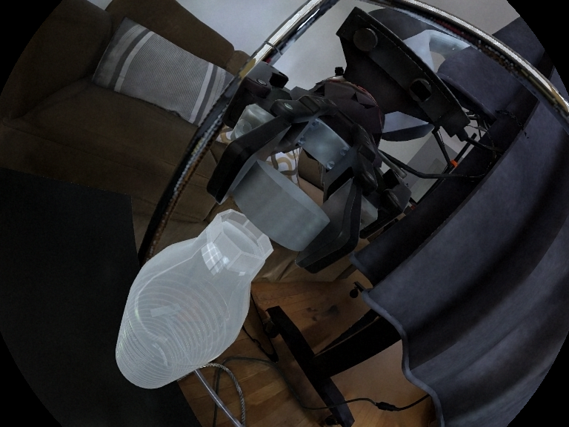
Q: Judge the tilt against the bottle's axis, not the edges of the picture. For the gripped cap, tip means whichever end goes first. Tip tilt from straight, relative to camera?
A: 6.1° toward the camera.
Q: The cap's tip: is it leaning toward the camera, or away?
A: toward
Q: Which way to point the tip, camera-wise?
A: Away from the camera.
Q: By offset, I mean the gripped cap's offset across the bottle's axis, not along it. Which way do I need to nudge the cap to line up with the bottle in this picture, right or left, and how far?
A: Left, 2.9 mm
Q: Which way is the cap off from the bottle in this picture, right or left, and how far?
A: Right, 2.9 mm
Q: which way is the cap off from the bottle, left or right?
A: right
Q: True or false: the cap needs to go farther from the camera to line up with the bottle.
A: True
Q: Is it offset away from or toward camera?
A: Toward
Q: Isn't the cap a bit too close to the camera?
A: Yes
